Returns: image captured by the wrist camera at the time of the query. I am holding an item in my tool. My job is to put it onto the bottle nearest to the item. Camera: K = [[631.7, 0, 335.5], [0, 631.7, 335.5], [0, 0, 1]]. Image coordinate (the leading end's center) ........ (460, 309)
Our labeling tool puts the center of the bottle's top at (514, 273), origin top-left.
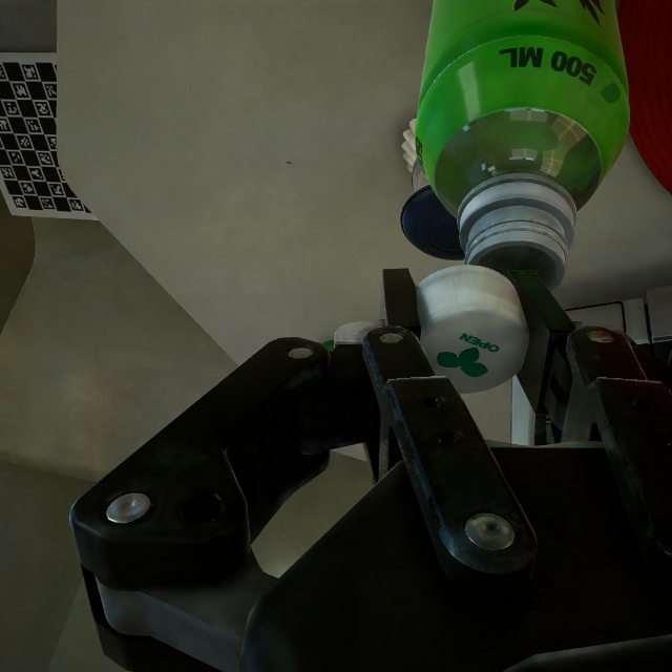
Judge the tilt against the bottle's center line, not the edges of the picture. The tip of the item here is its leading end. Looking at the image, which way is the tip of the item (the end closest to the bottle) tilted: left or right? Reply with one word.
left
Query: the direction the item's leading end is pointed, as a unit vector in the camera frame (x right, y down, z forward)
[0.01, -0.67, 0.74]
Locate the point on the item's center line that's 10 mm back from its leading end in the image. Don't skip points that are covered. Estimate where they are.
(465, 334)
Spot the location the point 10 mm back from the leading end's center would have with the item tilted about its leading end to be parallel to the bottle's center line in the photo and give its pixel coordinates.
(457, 340)
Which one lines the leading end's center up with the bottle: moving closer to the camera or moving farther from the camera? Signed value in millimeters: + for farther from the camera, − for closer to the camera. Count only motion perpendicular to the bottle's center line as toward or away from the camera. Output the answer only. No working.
-0.1
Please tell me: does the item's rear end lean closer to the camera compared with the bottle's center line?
Yes
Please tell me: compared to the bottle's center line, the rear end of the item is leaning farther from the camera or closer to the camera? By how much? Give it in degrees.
13° closer
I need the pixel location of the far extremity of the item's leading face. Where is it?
(462, 350)
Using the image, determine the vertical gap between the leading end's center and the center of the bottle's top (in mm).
12.7
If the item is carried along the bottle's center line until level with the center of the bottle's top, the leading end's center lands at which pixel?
(462, 272)
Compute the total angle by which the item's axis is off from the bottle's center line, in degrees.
17
